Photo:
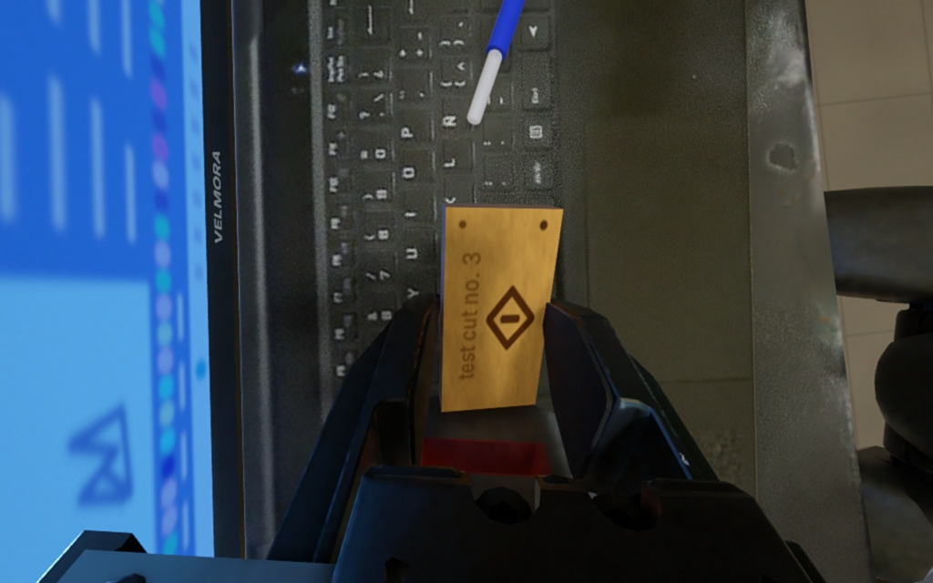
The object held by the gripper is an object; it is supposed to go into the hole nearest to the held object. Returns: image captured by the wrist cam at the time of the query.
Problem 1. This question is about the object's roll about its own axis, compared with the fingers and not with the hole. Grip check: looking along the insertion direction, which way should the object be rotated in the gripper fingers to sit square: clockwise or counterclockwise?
Clockwise

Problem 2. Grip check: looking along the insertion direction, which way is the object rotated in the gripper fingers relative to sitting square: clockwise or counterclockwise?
Counterclockwise

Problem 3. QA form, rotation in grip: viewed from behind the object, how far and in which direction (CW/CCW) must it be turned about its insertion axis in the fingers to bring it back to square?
11° CW

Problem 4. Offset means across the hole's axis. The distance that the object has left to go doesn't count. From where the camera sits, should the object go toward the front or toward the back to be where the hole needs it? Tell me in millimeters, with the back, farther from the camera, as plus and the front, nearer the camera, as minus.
-22.0 mm

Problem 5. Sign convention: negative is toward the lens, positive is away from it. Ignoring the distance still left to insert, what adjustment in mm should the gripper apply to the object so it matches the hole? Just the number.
-22.0

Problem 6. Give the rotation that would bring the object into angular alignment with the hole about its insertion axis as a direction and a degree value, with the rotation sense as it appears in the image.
clockwise 11 deg

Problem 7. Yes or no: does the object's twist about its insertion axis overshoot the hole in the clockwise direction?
No
